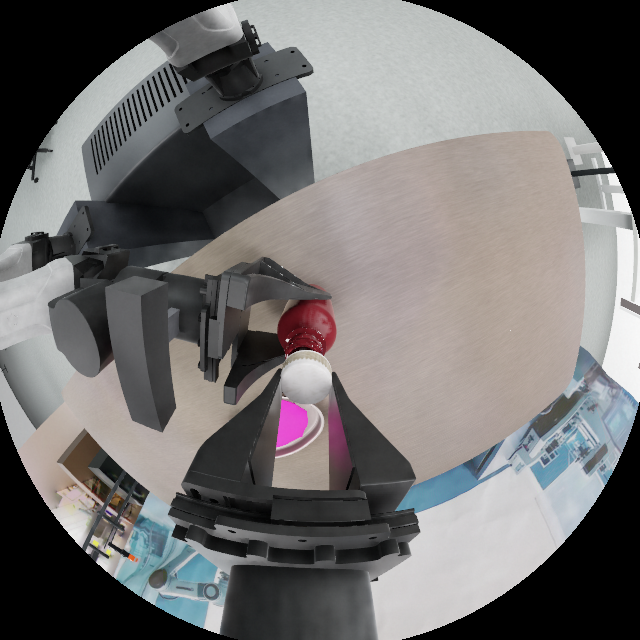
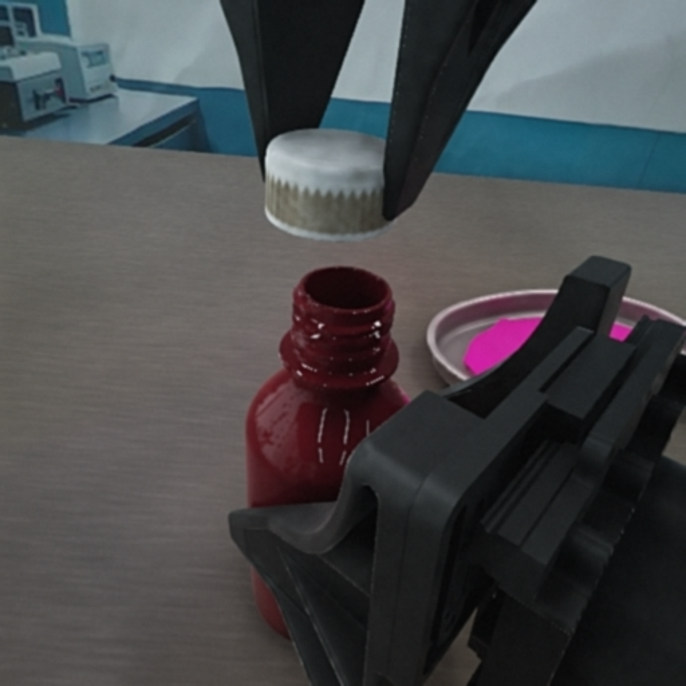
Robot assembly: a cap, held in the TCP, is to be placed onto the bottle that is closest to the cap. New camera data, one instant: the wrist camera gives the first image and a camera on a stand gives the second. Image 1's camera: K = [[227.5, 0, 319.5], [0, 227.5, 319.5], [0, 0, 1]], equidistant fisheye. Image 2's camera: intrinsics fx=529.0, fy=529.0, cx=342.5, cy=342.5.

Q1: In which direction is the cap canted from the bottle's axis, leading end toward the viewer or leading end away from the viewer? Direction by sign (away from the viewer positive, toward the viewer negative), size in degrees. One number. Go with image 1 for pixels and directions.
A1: 1
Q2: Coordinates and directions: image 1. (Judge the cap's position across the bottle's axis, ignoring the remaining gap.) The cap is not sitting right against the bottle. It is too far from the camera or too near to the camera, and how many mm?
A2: Too near to the camera, by 4 mm.
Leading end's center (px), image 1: (306,371)
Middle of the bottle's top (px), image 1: (303,360)
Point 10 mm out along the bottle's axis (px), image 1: (302,368)
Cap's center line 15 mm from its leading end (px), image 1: (305,385)
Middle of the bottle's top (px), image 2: (345,287)
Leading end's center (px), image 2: (331,213)
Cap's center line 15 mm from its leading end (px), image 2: (335,147)
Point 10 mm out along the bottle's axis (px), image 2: (349,251)
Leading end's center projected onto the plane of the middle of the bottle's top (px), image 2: (325,289)
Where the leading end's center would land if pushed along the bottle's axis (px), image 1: (308,355)
